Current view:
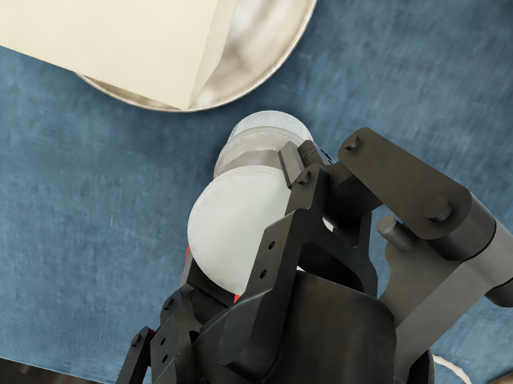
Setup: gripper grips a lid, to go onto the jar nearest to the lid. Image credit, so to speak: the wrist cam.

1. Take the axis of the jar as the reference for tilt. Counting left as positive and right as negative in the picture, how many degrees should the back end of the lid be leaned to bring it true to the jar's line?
-4°
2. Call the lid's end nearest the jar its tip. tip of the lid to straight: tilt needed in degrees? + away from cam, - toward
-8°
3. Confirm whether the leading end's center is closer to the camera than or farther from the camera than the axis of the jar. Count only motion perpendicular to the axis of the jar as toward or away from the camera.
Farther
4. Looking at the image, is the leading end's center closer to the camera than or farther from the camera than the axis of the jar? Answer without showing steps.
Farther
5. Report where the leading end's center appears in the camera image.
[258, 227]
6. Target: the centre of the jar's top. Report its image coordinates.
[264, 193]
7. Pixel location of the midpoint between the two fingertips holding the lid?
[257, 205]
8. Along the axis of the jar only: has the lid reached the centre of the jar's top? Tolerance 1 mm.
No
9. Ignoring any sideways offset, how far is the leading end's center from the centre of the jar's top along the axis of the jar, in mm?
25.2 mm
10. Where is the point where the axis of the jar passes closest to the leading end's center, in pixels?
[259, 225]
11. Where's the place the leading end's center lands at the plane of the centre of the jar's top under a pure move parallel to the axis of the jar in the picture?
[263, 196]
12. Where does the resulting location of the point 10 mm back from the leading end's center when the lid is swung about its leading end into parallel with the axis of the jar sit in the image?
[256, 242]
